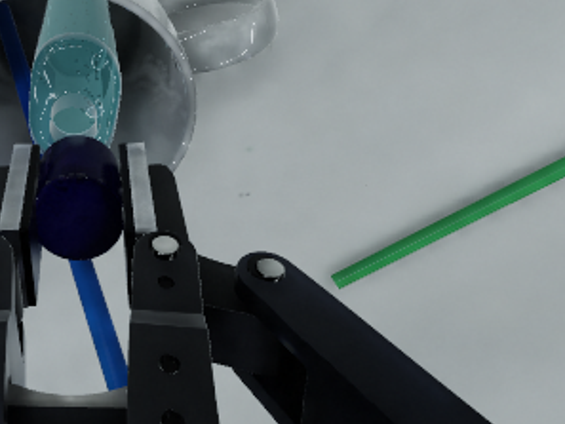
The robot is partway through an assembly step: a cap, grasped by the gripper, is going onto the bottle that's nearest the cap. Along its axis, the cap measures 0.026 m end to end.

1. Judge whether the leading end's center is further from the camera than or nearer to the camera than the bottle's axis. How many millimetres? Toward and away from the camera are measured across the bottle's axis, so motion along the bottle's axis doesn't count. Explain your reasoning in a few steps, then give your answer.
Leading end at [78, 171], bottle at [74, 114]
Gap along the axis ≈ 34.2 mm
Pushed straight on, it lands at [79, 116]
Its miss has a component of 1.3 px further from the camera
Scale that way ≈ 2.68 px/mm
Offset = 1.3 / 2.68 = 0.5 mm
Answer: 0.5 mm further
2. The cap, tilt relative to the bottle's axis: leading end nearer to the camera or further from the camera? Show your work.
If it were straight, the cap would be seen about 32° from end-on
It's seen about 26° from end-on
Its rear end leans 32 - 26 = 6° nearer to the camera, so its leading end points further from the camera
Answer: Further
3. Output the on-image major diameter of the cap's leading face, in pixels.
80
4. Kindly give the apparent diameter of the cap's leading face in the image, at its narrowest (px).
72
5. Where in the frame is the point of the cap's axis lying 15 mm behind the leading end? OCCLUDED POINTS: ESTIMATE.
[77, 197]
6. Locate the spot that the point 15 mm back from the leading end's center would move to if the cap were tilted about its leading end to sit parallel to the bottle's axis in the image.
[77, 203]
